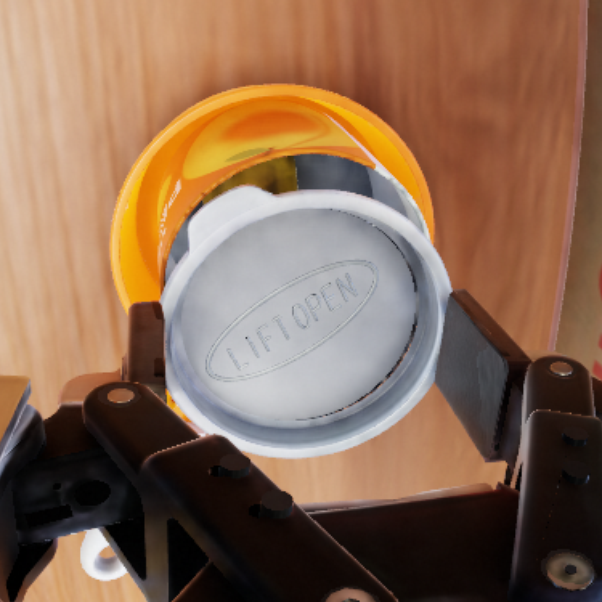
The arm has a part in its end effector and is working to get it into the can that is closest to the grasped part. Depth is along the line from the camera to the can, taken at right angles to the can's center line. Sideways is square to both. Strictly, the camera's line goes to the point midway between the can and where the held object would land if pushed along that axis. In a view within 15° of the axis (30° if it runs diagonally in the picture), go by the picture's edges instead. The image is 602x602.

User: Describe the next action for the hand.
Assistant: Move the part 3 mm right and 6 mm towards the camera. Then push it straight in.
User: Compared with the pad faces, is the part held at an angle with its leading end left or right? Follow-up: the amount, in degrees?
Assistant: 0 deg
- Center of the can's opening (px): [300, 283]
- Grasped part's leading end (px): [301, 318]
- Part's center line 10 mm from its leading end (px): [309, 341]
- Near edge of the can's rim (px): [250, 163]
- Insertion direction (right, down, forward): [-0.01, -0.40, 0.91]
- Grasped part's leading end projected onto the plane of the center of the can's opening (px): [297, 309]
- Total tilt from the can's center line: 1 deg
